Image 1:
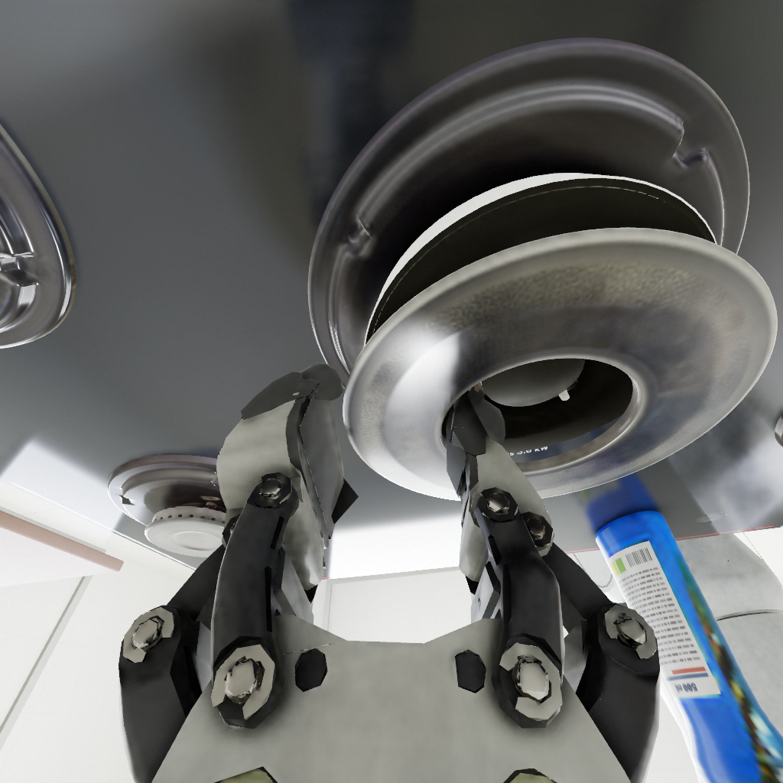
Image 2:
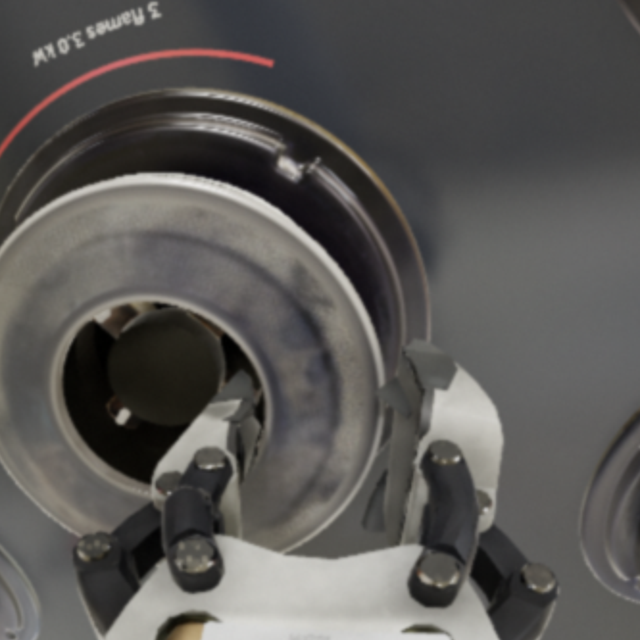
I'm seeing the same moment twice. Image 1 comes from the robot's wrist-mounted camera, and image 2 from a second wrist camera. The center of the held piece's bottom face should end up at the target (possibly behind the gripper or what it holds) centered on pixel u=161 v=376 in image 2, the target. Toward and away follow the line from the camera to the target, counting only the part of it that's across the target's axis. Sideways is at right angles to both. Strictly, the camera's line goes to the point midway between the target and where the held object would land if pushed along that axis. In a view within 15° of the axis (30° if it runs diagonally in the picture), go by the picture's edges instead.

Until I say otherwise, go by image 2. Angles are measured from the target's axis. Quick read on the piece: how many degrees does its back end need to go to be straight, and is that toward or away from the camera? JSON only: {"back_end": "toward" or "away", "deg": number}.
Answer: {"back_end": "away", "deg": 2.8}
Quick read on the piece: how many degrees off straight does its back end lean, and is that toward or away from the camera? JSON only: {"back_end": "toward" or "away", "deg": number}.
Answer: {"back_end": "toward", "deg": 2.8}
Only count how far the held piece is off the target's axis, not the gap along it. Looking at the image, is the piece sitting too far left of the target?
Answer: No
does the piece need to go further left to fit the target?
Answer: yes
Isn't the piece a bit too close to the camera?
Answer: Yes
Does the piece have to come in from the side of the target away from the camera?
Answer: No
